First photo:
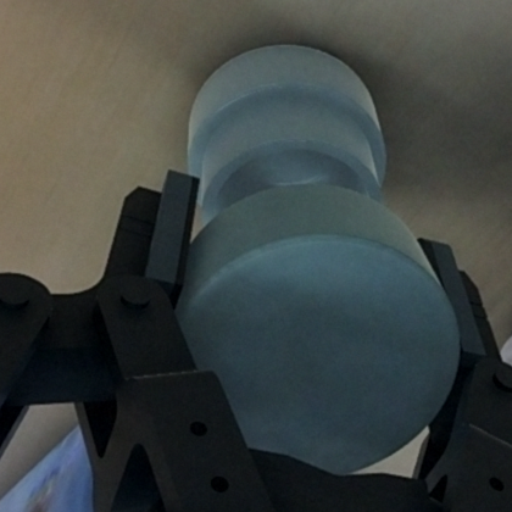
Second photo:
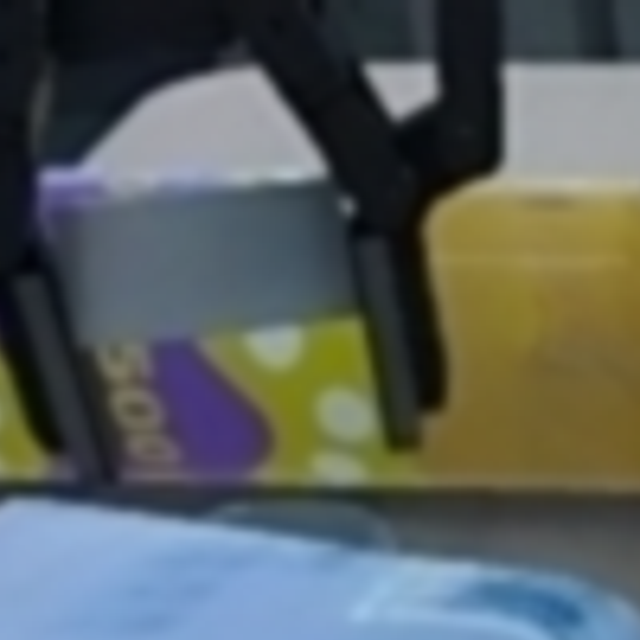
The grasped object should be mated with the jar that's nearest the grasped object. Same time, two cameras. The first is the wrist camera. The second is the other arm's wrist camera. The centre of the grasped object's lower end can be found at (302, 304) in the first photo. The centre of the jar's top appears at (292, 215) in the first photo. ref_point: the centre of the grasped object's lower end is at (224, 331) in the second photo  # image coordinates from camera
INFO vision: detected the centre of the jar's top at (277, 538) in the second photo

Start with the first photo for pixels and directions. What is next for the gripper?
Swing the grasped object's tail end 3 degrees left and 14 degrees to the far side, pivoting on its leading end. Move the grasped object 5.3 mm to the far side. Then guide it straight on.
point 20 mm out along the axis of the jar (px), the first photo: (299, 270)
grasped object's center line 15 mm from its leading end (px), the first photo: (311, 344)
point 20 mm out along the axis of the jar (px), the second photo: (254, 429)
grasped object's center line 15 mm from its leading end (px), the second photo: (203, 239)
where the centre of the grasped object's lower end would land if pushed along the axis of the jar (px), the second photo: (266, 530)
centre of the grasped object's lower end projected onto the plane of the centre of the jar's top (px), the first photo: (291, 197)
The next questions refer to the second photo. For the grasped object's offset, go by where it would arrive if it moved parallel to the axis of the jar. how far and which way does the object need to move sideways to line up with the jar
1.6 mm right
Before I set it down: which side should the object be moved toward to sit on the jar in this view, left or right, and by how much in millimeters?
Right, 1.6 millimeters
